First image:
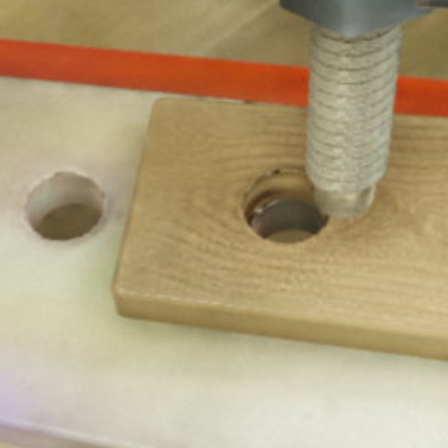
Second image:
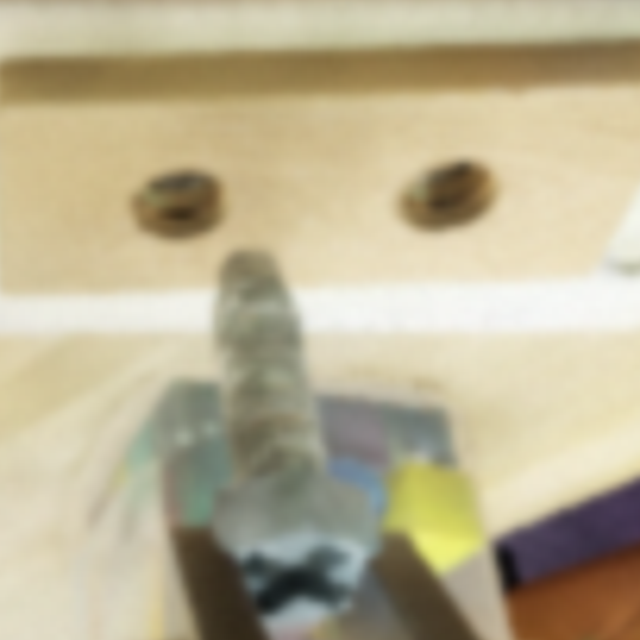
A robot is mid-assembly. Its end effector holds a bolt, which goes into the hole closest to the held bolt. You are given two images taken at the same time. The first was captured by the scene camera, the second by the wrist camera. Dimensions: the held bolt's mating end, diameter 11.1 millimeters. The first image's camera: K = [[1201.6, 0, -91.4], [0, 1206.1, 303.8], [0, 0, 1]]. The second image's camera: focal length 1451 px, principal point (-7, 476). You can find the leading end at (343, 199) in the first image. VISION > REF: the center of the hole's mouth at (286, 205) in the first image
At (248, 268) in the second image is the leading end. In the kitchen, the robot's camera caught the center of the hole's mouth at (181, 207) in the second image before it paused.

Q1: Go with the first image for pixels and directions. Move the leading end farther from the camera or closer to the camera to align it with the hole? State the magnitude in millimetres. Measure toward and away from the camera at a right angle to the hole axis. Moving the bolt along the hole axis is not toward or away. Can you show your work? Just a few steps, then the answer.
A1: The first image: leading end at (343, 199), hole at (286, 205)
The second image: leading end at (248, 268), hole at (181, 207)
Let g be the gap along the axis, d the offset away from the first image's camera, and s the offset to the right in the first image
s ≈ 8.4 mm
In the first image it looks 1.0 mm out along the axis: 0.53 g + 0.85 d - 0.03 s = 1.0
In the second image it looks 9.3 mm out along the axis: 0.77 g - 0.64 d + 0.06 s = 9.3
Solving: g = 8.3 mm, d = -3.7 mm
So: Farther, 3.7 mm
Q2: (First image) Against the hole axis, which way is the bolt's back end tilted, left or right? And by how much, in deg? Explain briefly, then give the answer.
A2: Leading end at (343, 199)
30 mm back along its center line: (353, 53)
If it were straight, that would be at (356, 77)
The difference has a component of 4.7 px left
At about 8.03 px/mm, that's 4.7 / 8.03 = 0.6 mm
Its back end leans asin(0.6 / 30) = 1° that way, so its leading end points right
So: Left, 1°
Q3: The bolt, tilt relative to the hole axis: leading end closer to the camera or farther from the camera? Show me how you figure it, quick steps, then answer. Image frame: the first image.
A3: If it were straight, the bolt would be seen about 32° from end-on
It's seen about 40° from end-on
Its back end leans 40 - 32 = 8° farther from the camera, so its leading end points closer to the camera
So: Closer
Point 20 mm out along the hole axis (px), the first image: (289, 134)
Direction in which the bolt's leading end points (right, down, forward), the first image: [0.24, 0.58, 0.78]
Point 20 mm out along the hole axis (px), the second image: (195, 327)
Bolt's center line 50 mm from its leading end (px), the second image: (292, 575)
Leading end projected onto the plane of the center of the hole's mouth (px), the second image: (241, 220)
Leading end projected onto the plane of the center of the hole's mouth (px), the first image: (340, 227)
